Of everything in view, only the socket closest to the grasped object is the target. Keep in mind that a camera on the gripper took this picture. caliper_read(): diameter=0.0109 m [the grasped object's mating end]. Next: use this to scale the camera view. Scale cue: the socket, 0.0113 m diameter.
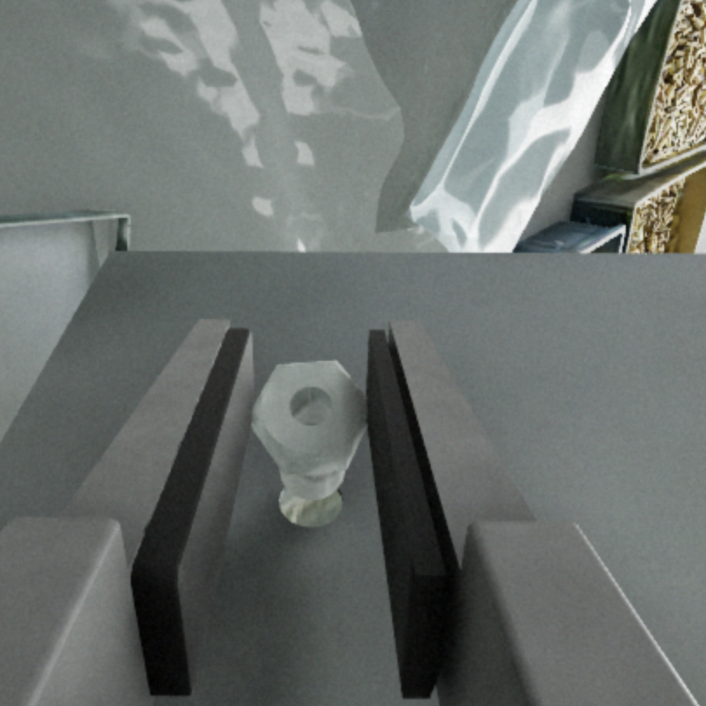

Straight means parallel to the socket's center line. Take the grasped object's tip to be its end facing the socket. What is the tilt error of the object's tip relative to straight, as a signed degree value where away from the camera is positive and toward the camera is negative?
+21.3°
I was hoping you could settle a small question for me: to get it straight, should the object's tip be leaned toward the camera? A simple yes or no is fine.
Yes
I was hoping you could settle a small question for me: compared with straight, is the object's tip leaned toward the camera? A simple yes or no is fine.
No
